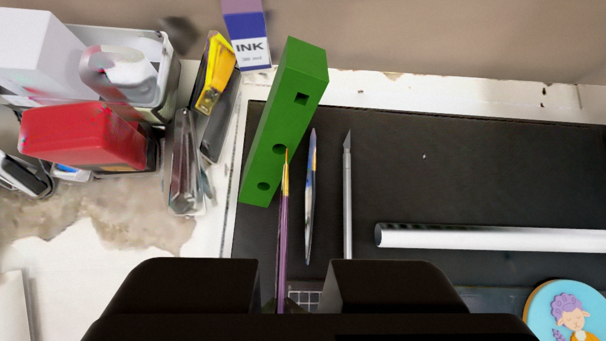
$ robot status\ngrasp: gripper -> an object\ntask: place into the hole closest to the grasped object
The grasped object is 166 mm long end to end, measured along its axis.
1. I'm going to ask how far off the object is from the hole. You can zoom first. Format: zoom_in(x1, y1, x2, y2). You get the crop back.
zoom_in(250, 120, 350, 220)
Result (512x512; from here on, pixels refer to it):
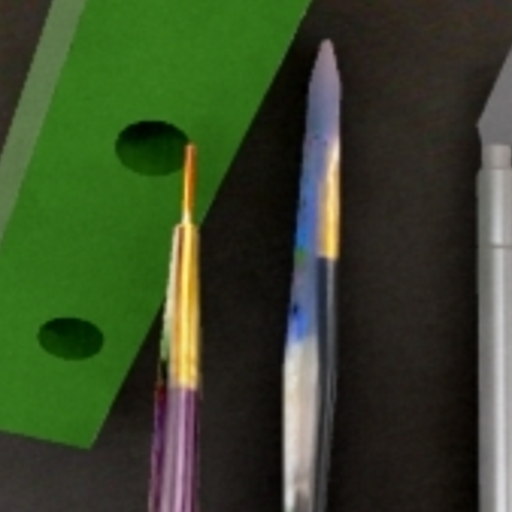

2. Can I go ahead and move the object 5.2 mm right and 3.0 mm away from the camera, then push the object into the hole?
No. That move goes the wrong way. Tilt the object's tail end 14 degrees toward the camera, pivoting on its leading end. Move the object 5.2 mm left and 3.0 mm away from the camera. Then slide it straight in.
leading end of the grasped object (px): (190, 146)
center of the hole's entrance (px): (153, 148)
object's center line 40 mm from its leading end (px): (178, 415)
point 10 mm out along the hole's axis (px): (149, 198)
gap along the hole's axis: 2.3 mm
